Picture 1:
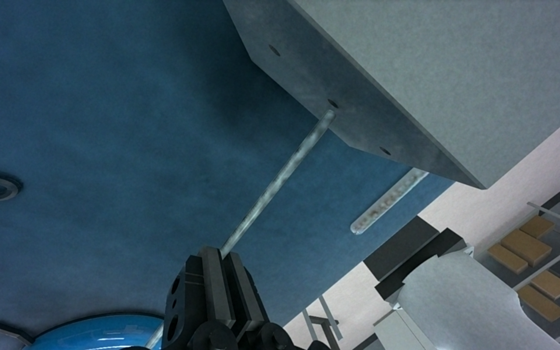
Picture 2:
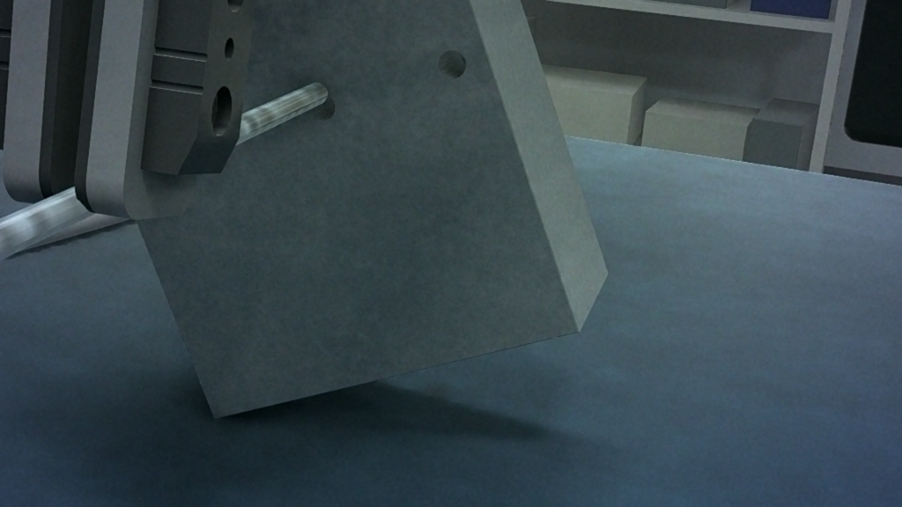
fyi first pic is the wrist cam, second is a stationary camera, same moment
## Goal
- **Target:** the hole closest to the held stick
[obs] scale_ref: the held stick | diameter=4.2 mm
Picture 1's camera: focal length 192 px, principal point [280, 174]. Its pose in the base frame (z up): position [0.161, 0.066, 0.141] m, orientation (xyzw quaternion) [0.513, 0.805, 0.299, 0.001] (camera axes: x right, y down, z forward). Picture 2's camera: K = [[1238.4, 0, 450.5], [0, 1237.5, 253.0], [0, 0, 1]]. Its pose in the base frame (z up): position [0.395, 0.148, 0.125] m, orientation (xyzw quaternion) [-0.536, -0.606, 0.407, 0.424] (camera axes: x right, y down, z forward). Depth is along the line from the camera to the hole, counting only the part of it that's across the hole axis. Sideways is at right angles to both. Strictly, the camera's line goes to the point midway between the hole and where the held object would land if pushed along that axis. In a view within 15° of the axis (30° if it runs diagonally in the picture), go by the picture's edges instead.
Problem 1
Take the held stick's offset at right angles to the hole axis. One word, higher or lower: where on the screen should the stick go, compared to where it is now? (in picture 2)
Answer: lower

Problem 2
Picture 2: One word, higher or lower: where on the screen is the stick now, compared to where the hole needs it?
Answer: higher

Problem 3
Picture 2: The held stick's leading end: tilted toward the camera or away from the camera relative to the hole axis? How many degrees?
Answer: 2 degrees away

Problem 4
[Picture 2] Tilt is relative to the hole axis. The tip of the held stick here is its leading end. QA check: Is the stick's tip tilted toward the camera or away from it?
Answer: The tip is tilted 2° away from the camera.

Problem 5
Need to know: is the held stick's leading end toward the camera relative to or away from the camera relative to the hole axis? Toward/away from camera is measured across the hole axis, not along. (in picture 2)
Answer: toward
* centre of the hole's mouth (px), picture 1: [333, 103]
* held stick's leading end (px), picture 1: [333, 112]
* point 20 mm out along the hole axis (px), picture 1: [299, 144]
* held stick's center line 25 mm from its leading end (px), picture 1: [291, 164]
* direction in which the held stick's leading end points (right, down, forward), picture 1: [0.60, -0.77, -0.21]
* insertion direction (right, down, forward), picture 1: [0.63, -0.75, -0.21]
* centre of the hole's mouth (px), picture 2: [322, 107]
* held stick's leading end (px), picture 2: [319, 92]
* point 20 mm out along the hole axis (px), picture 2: [283, 125]
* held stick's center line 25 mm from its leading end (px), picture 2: [273, 113]
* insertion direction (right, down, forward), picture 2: [0.26, -0.28, 0.92]
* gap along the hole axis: 2.8 mm
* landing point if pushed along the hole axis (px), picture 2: [324, 90]
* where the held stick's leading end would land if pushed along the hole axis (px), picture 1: [338, 105]
